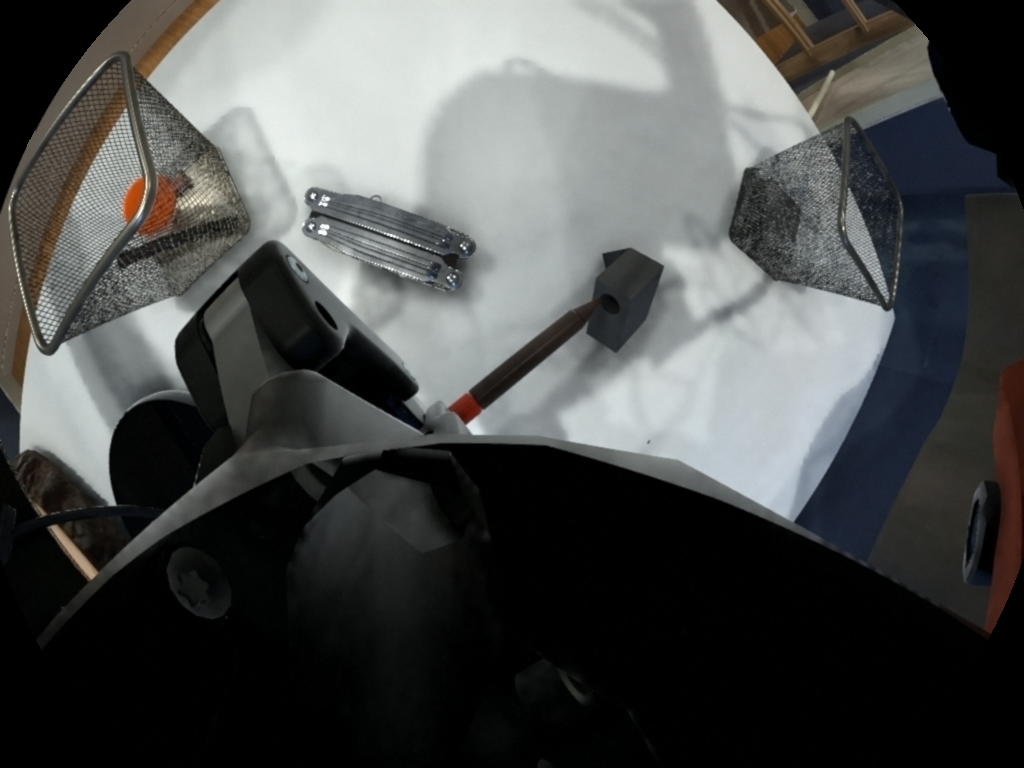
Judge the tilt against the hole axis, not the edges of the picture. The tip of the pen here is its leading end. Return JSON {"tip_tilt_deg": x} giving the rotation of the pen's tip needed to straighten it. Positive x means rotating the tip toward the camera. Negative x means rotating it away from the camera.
{"tip_tilt_deg": -9}
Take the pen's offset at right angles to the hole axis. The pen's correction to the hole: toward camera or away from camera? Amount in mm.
Away from camera, 3.5 mm.
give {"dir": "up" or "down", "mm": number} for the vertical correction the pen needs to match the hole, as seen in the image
{"dir": "down", "mm": 4.7}
